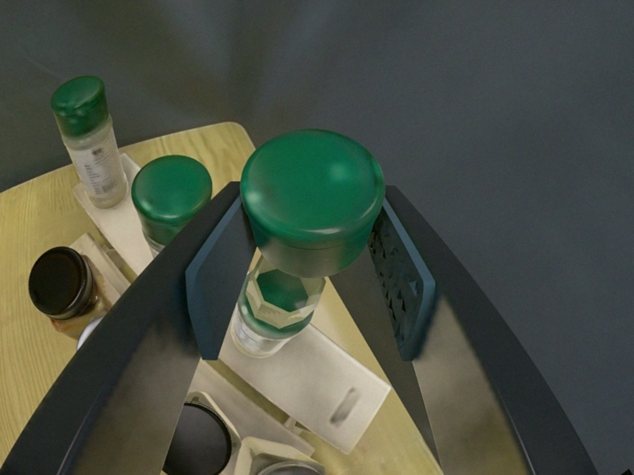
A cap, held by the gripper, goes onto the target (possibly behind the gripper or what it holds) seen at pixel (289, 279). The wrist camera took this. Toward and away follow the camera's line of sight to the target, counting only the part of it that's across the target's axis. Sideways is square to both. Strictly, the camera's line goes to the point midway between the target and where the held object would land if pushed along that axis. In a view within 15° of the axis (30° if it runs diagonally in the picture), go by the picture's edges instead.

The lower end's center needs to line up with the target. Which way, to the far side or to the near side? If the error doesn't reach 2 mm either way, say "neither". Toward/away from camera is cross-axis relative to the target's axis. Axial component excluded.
near side
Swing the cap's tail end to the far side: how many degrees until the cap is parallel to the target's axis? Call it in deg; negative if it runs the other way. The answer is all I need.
7
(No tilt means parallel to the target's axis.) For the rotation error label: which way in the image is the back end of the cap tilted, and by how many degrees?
Left, 13°
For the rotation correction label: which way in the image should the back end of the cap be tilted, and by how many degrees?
Right, 13°
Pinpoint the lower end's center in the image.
(311, 225)
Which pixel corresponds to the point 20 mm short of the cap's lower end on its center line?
(312, 181)
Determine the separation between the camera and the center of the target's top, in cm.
11.5 cm
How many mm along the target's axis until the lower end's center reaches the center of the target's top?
30 mm
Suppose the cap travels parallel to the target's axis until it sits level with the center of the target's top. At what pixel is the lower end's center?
(289, 266)
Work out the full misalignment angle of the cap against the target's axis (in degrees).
15 degrees
